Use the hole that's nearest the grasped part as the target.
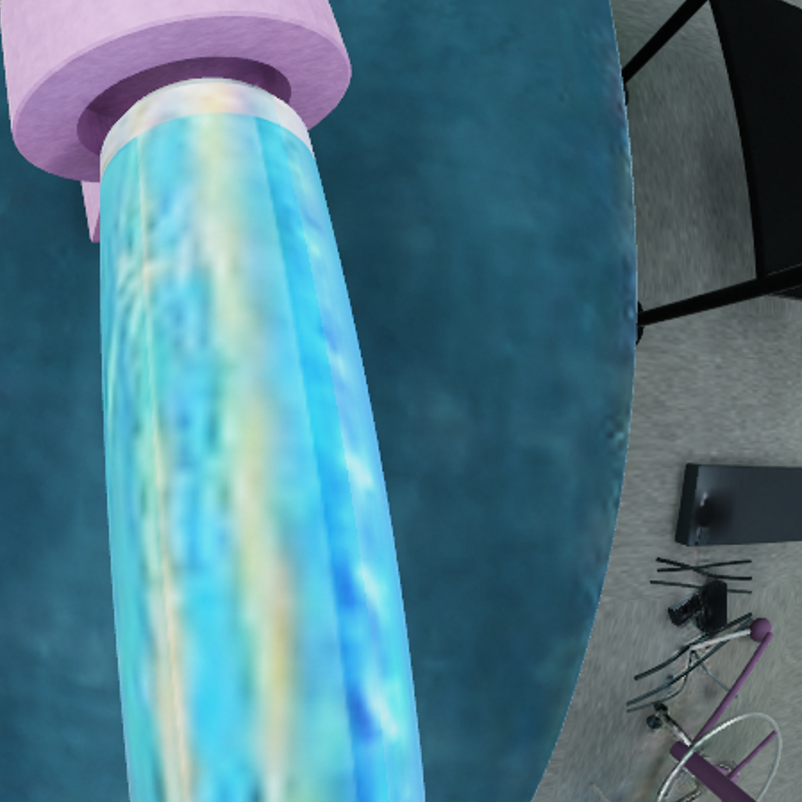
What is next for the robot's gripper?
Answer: Swing the grasped part's rear end 4° right and 20° away from the camera, pivoting on its leading end. Move the grasped part 0.0027 m left and 0.0025 m away from the camera. Then slide it straight in.

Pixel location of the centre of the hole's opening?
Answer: x=185, y=116

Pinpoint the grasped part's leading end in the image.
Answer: x=204, y=144

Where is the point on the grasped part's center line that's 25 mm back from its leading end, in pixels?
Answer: x=215, y=234

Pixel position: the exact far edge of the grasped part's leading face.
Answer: x=213, y=200

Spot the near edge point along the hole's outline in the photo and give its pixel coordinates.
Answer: x=171, y=62

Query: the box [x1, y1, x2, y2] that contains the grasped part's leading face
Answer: [111, 74, 294, 202]

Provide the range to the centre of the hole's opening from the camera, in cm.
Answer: 15.2 cm

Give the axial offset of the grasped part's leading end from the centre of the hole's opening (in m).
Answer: 0.0093

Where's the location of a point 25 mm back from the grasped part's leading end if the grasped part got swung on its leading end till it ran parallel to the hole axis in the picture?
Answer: x=228, y=250

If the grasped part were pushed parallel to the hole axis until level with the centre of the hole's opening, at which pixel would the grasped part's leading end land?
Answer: x=195, y=108
